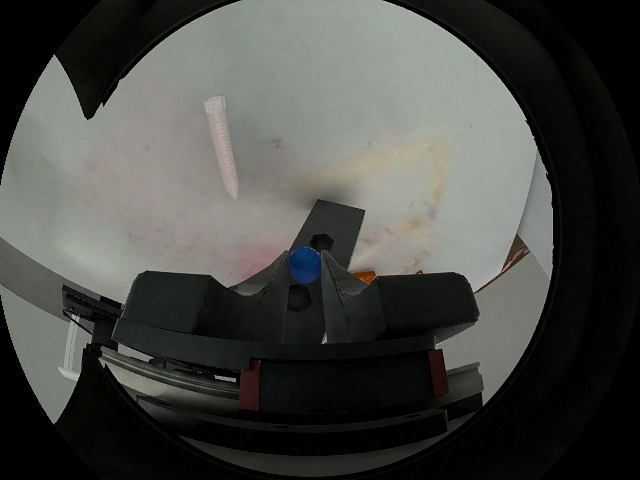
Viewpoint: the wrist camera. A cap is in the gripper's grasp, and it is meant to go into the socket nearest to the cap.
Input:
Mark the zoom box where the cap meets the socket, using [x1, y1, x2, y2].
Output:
[270, 230, 370, 330]
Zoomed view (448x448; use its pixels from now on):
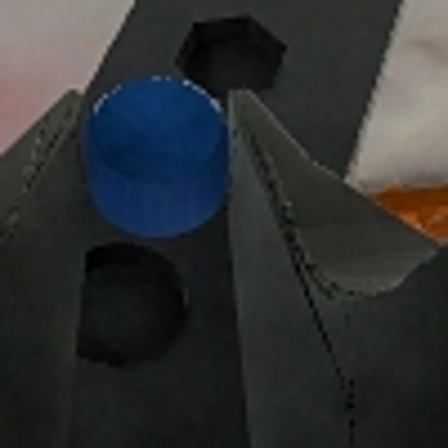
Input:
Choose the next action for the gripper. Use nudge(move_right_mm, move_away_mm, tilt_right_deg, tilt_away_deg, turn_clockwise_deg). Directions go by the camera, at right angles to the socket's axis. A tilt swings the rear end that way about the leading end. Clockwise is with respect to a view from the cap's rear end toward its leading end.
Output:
nudge(-9.2, -6.8, 0, 0, 0)
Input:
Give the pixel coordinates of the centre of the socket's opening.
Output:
(118, 302)
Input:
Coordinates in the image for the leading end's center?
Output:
(159, 176)
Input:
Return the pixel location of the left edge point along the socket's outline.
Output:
(50, 310)
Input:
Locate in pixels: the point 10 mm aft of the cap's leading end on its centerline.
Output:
(156, 138)
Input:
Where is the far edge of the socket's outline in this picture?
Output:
(111, 243)
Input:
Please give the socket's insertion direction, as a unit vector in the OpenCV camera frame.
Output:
[-0.01, 0.66, 0.76]
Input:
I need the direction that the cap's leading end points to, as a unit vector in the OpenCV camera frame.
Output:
[-0.01, 0.66, 0.75]
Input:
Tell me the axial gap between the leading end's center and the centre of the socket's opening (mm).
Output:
27.2 mm
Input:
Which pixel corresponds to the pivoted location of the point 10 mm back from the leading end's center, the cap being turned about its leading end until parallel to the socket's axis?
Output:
(156, 138)
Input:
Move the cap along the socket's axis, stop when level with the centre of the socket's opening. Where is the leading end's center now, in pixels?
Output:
(166, 261)
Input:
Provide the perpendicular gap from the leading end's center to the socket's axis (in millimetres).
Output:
11.4 mm
